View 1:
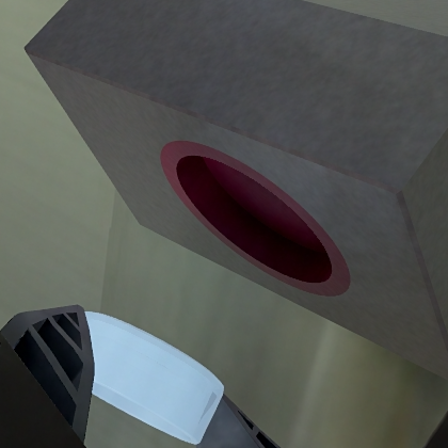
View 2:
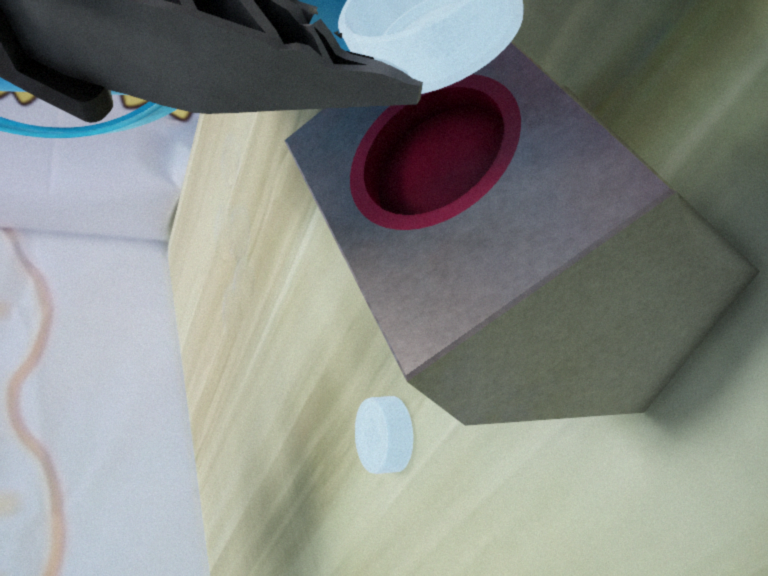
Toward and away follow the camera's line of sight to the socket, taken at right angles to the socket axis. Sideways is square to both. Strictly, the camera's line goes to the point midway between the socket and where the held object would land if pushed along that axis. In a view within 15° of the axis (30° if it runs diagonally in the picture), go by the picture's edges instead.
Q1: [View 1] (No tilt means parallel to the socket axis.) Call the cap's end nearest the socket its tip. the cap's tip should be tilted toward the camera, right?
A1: no
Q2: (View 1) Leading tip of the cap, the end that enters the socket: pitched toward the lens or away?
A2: Toward the lens
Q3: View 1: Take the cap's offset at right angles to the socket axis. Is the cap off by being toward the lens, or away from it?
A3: Away from the lens, 16.3 mm.
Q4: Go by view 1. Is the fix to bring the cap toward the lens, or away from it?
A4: Toward the lens, 16.3 mm.
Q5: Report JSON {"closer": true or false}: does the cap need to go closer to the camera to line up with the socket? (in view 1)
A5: {"closer": true}
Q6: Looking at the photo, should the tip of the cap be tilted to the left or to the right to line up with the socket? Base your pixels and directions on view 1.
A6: To the right.
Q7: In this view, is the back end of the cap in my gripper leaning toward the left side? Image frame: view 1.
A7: No
